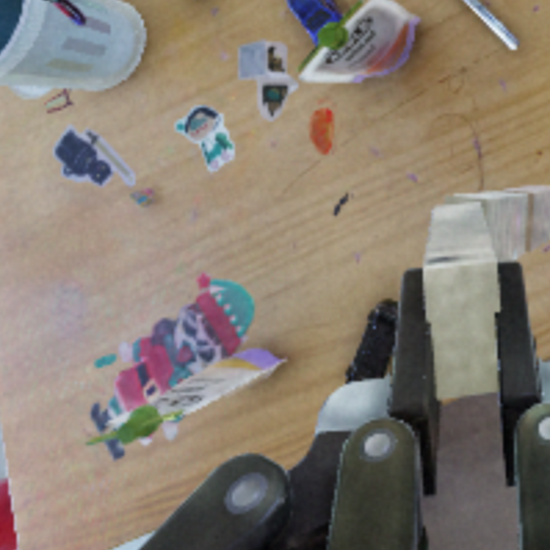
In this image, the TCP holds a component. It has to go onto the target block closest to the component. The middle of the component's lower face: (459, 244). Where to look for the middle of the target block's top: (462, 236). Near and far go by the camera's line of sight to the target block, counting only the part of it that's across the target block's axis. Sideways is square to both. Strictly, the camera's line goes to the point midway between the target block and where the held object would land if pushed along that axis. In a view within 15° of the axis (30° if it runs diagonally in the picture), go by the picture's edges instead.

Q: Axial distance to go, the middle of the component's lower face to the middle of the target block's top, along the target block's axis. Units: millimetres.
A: Can't tell exactly at this size: probably 0 to 22 mm. A closer look would settle it.
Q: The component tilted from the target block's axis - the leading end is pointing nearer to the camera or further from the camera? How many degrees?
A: Further, 14°
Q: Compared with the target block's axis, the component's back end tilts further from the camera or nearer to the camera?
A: Nearer
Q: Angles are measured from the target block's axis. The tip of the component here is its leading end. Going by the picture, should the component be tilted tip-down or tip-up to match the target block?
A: tip-down
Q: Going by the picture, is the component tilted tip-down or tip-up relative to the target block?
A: tip-up
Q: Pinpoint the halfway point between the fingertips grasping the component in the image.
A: (466, 300)
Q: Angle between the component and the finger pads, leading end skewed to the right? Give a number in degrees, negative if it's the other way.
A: -2
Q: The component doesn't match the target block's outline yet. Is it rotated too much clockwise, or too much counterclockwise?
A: It's rotated too much counterclockwise.
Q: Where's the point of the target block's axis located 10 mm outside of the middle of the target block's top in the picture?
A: (453, 239)
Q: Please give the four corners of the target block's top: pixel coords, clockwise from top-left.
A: (443, 194), (488, 198), (482, 280), (437, 275)
